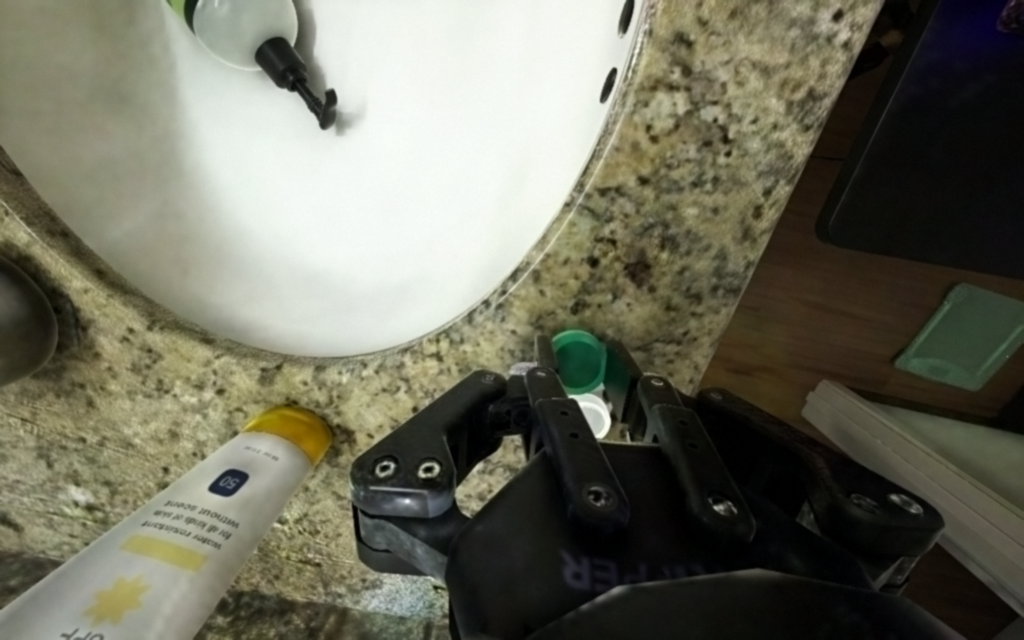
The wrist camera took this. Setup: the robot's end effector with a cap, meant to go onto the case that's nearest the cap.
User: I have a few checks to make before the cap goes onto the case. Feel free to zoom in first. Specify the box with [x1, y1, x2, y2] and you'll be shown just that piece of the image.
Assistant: [450, 240, 630, 420]
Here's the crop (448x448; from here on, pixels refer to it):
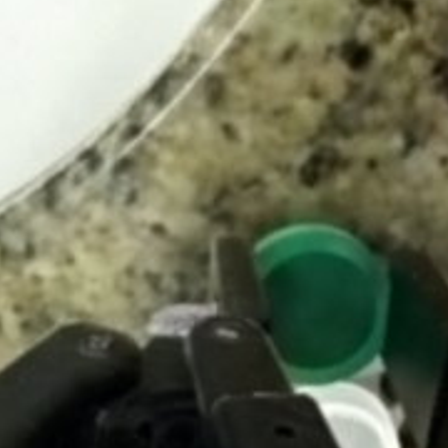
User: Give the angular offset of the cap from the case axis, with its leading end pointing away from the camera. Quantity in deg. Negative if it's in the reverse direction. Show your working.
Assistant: If it were straight, the cap would be seen about 29° from end-on
It's seen about 18° from end-on
Its tail end leans 29 - 18 = 11° nearer to the camera, so its leading end points further from the camera
Final answer: 11
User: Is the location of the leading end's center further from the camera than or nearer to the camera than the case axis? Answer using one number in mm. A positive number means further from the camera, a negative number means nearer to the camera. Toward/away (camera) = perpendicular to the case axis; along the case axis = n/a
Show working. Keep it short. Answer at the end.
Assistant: Leading end at (307, 298), case at (354, 330)
Gap along the axis ≈ 13.5 mm
Pushed straight on, it lands at (299, 268)
Its miss has a component of 74.9 px nearer to the camera
Scale that way ≈ 4.03 px/mm
Offset = 74.9 / 4.03 = 18.6 mm
Final answer: -18.6
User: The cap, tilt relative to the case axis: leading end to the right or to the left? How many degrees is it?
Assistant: 6 deg left
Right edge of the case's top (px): (414, 313)
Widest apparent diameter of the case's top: 122 px
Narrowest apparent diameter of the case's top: 104 px
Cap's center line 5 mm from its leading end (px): (311, 305)
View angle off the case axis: 32 deg
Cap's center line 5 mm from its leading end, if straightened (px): (310, 310)
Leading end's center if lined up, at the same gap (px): (366, 363)
